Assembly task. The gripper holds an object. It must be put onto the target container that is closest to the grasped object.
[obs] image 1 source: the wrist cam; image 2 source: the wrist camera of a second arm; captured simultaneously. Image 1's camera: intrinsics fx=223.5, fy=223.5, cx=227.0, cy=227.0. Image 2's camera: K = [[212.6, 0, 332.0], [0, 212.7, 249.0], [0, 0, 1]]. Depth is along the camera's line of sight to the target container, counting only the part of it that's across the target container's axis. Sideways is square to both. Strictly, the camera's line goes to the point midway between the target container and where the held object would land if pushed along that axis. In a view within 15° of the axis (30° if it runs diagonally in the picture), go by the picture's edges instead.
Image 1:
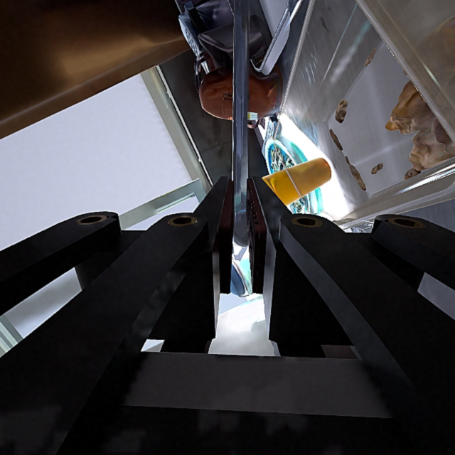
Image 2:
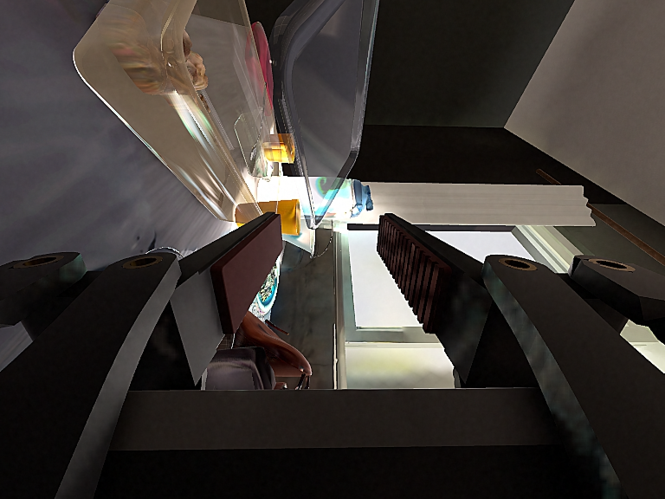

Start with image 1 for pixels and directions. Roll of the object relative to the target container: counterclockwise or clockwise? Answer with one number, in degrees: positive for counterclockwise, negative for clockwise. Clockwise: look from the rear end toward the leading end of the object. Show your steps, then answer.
Across its leading end, its midline runs from [243, 257] to [244, 102]
Matched to the target container, that would run from [243, 257] to [244, 100]
So it's rolled about 3° counterclockwise
Answer: 3
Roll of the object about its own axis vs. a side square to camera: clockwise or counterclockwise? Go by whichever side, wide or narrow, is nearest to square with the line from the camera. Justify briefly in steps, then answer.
Across its leading end, its midline runs from [243, 257] to [244, 102]
Square to the camera, that would run from [242, 252] to [245, 82]
So it's rolled about 24° counterclockwise
Answer: Counterclockwise
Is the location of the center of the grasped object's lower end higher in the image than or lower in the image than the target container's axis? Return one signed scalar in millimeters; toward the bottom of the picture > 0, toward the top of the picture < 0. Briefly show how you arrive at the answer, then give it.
Leading end at [243, 174], target container at [322, 153]
Gap along the axis ≈ 94.2 mm
Pushed straight on, it lands at [321, 138]
Its miss has a component of 14.3 px toward the top of the picture
Scale that way ≈ 0.91 px/mm
Offset = 14.3 / 0.91 = 15.7 mm
Answer: -15.7
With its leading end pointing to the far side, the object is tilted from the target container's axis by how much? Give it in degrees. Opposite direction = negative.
-7
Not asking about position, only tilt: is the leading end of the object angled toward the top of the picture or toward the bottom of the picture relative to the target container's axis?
Down
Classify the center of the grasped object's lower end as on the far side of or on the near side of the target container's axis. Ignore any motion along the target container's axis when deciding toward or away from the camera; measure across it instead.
Near side
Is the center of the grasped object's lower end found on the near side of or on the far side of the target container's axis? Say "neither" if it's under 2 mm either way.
Near side
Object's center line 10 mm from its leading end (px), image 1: [234, 175]
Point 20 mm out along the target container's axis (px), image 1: [306, 160]
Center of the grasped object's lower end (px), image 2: [332, 129]
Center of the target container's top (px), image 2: [257, 131]
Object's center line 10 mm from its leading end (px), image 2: [339, 132]
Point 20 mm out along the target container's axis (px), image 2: [273, 131]
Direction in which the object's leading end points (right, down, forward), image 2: [-0.90, -0.41, 0.15]
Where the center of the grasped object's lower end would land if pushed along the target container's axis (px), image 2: [252, 127]
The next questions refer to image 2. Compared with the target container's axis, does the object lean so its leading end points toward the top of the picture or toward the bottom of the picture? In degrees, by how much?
16 degrees up
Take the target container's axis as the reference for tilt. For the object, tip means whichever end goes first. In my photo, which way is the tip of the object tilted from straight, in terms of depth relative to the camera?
Away from the camera
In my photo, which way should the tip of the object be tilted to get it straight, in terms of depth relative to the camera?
Toward the camera
